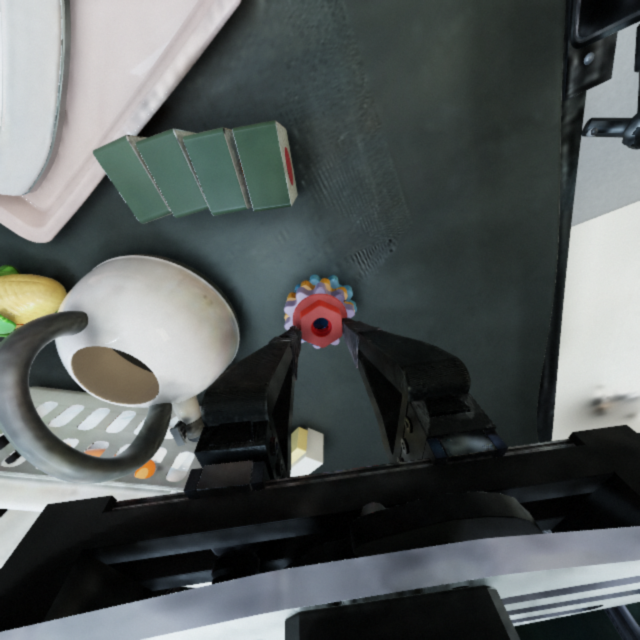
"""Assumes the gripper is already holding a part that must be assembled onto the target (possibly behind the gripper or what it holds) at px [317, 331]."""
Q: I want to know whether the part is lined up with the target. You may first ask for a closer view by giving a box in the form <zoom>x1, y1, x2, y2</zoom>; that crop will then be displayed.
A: <zoom>260, 260, 370, 370</zoom>
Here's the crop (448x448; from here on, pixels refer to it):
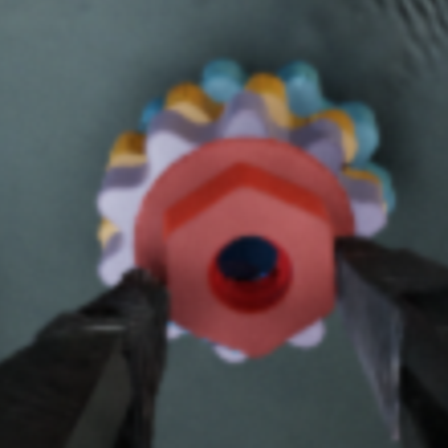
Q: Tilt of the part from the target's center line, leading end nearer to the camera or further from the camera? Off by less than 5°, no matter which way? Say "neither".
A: further
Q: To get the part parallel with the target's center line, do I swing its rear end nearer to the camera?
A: no
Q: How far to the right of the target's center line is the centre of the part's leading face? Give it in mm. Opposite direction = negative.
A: 1
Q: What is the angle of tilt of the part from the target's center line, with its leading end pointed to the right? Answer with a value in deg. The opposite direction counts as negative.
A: -5
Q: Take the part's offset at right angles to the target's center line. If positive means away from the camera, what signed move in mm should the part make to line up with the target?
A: +14 mm
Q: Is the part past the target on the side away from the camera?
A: No
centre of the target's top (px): (234, 291)
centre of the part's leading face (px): (244, 241)
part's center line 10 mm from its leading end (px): (249, 267)
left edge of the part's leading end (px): (133, 240)
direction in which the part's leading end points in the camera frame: [-0.07, -0.38, 0.92]
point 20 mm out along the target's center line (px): (231, 368)
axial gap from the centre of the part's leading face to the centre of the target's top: 6 mm
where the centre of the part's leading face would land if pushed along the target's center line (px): (245, 222)
